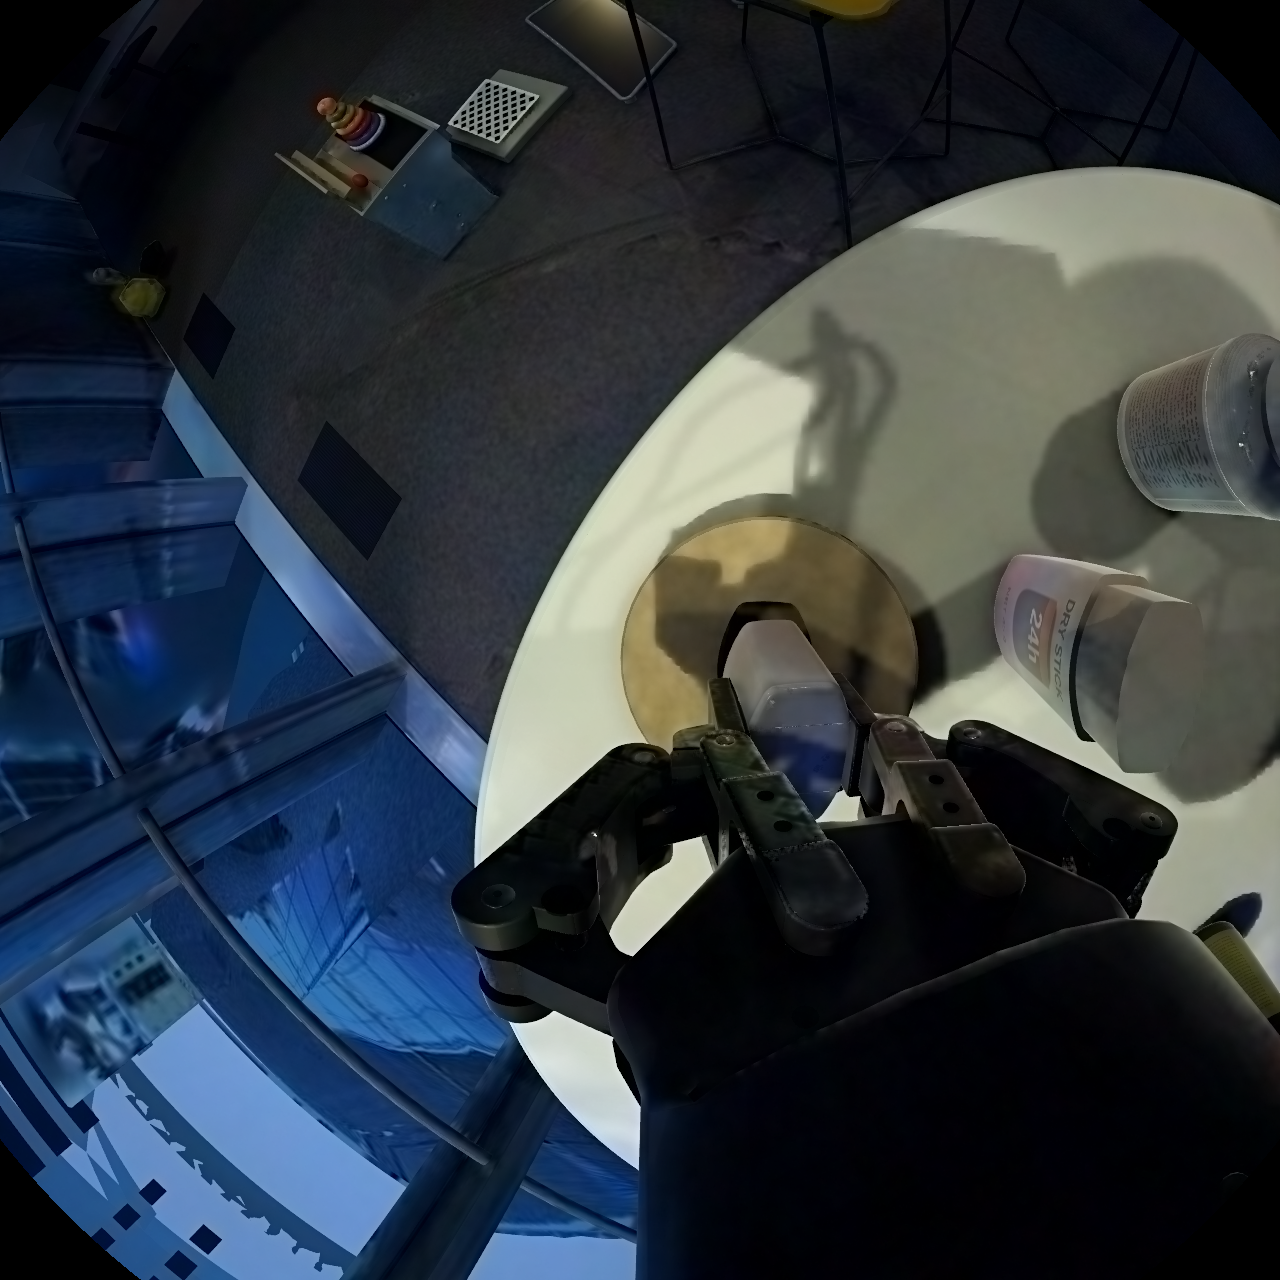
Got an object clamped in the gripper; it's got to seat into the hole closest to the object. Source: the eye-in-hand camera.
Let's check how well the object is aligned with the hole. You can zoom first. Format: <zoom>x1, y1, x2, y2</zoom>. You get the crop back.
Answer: <zoom>630, 520, 900, 790</zoom>
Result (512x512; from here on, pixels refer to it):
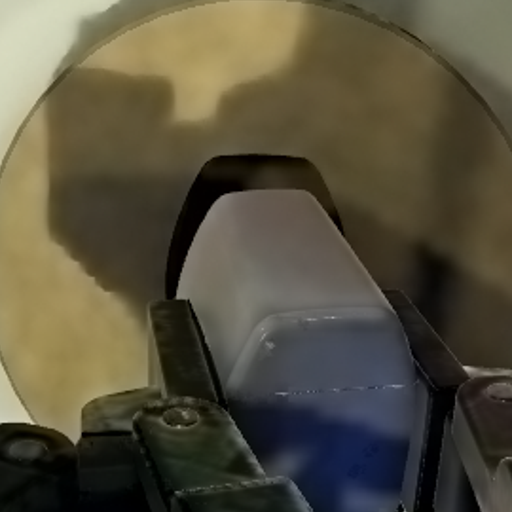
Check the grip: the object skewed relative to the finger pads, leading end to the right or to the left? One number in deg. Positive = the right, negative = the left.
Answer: -1
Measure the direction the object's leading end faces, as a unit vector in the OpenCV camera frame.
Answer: [0.01, -0.41, 0.91]
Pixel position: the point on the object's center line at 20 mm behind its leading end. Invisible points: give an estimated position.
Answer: (283, 376)
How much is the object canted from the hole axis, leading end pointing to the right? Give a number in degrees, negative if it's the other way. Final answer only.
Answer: -19
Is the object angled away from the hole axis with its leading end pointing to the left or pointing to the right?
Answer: left
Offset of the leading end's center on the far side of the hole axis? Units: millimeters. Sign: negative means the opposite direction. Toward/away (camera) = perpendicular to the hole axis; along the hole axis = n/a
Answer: 0.7
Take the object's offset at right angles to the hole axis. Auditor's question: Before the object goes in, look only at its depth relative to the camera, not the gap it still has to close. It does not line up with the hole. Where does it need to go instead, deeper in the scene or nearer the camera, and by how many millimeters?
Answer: Nearer the camera, 0.7 mm
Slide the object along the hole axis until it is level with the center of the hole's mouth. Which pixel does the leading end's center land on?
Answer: (264, 296)
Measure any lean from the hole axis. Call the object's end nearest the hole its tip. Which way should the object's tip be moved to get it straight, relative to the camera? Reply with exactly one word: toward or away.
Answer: away
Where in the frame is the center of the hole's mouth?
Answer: (257, 290)
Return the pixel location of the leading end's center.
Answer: (259, 312)
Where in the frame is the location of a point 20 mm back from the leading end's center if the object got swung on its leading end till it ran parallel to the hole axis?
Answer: (246, 352)
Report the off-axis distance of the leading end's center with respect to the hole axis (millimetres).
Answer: 1.6
